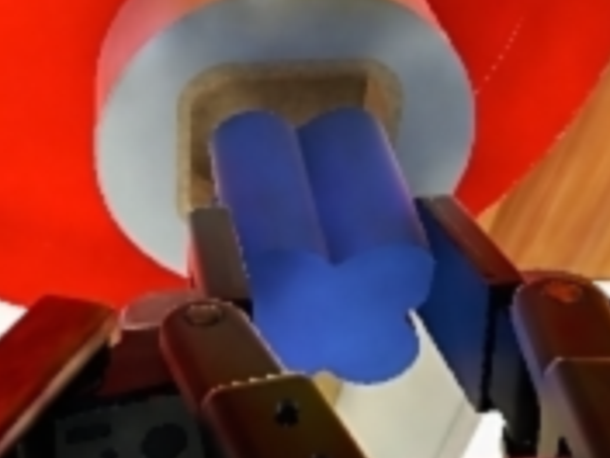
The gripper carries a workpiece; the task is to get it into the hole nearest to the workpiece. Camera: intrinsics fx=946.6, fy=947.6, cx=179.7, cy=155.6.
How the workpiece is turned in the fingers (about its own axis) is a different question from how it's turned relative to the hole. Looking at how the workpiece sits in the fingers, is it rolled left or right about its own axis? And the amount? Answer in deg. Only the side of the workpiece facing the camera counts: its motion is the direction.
right, 2°
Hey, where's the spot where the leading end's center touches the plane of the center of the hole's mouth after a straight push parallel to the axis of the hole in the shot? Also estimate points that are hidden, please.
(290, 169)
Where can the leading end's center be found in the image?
(293, 179)
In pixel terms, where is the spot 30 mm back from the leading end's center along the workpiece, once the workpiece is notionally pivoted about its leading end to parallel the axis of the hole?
(320, 280)
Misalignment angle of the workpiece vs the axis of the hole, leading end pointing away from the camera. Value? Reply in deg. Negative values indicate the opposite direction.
-1
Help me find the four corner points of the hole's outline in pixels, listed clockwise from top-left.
(191, 74), (395, 69), (368, 226), (187, 232)
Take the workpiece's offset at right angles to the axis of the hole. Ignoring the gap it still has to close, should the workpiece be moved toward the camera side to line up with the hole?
Yes
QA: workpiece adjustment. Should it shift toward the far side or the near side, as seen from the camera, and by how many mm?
Near side, 3.7 mm
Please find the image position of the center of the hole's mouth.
(286, 155)
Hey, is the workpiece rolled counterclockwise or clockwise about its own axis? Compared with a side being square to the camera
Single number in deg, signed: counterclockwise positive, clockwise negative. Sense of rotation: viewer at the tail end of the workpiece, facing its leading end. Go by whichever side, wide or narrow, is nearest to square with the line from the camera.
-16
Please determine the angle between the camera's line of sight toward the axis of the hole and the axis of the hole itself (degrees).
38°
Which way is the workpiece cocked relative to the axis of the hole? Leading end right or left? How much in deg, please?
0°
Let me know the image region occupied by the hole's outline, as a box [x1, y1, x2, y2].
[187, 69, 395, 232]
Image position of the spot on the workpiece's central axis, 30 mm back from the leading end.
(319, 282)
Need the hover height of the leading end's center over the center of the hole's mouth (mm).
3.4 mm
